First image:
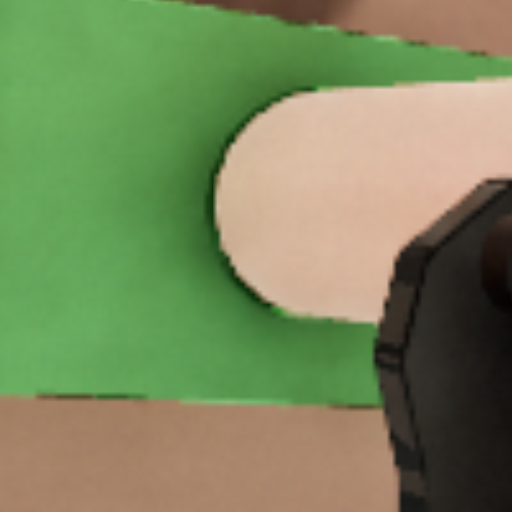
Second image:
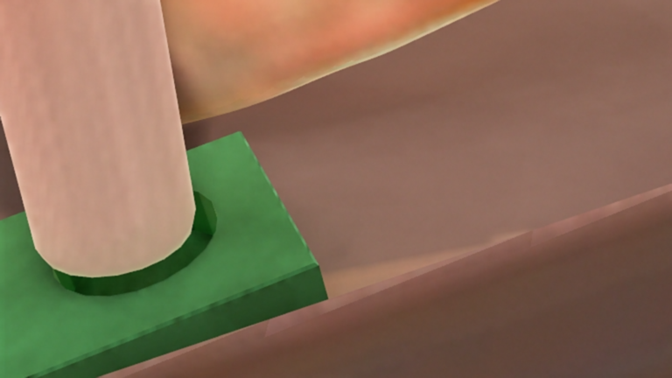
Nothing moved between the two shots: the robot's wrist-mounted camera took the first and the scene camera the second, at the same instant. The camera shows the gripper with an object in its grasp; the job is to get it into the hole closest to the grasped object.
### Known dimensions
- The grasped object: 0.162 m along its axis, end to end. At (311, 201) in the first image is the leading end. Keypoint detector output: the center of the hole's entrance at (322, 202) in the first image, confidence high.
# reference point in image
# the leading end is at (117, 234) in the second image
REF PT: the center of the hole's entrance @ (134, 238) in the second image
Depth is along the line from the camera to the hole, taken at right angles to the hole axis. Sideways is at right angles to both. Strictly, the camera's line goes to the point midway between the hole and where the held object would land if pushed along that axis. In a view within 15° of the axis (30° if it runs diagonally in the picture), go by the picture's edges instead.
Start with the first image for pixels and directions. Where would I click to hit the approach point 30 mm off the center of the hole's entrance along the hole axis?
(413, 216)

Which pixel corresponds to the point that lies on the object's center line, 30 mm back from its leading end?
(430, 206)

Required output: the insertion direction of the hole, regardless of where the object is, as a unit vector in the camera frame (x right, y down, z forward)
[-0.51, 0.01, 0.86]

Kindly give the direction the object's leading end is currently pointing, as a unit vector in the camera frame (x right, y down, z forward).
[-0.63, 0.05, 0.77]

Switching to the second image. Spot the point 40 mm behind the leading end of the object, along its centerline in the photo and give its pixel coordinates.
(81, 66)

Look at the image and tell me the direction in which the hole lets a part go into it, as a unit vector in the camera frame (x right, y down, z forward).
[0.20, 0.79, 0.59]

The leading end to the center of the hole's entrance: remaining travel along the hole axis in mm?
2.5 mm

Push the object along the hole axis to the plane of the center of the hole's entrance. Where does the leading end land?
(121, 243)

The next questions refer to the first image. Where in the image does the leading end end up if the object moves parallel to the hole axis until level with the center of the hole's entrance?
(304, 200)

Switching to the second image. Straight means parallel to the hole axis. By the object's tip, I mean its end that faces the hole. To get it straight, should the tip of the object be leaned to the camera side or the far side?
Lean it 3° to the far side.

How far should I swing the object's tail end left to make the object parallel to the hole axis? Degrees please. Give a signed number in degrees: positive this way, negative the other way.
+9

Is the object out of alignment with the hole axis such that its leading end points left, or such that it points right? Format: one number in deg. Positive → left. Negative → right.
+9

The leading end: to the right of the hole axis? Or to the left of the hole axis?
left

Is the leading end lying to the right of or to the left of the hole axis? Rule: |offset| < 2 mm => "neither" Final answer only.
left

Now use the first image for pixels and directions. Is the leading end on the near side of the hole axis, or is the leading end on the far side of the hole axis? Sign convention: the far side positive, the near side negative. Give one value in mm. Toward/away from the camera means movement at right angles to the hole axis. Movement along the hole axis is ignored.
-3.0

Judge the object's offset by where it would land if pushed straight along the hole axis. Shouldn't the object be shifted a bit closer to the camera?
No
